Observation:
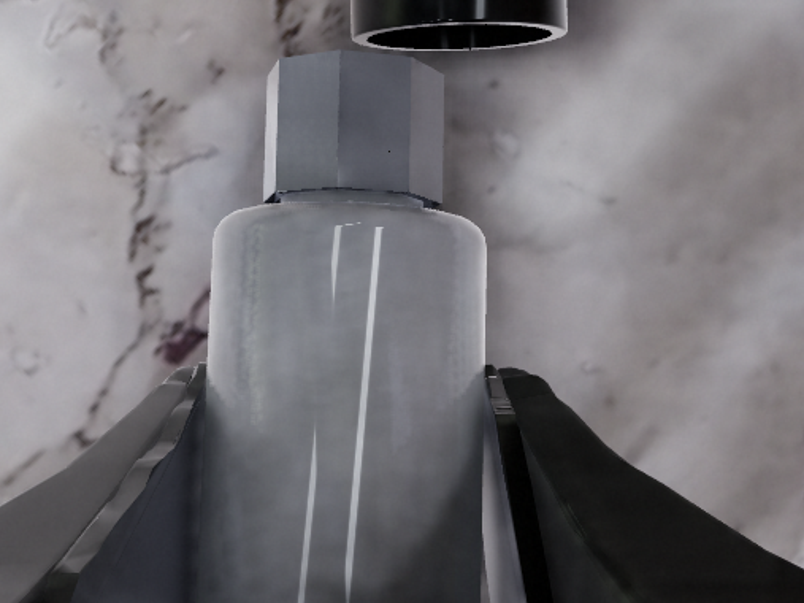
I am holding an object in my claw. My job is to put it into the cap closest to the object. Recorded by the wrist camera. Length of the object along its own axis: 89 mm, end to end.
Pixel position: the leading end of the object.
[355, 74]
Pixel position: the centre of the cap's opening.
[459, 37]
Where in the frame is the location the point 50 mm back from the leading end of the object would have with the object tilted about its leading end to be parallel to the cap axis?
[368, 461]
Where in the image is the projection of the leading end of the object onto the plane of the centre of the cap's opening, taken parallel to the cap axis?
[353, 37]
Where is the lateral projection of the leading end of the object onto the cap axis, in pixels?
[460, 73]
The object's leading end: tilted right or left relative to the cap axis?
Right
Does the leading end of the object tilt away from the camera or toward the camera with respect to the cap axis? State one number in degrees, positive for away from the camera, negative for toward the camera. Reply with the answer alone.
10
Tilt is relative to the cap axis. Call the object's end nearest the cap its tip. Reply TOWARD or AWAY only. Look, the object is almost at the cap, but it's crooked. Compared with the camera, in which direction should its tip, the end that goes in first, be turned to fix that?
TOWARD
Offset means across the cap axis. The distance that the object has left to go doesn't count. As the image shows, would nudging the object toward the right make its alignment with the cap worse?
No
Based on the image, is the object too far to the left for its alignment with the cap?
Yes
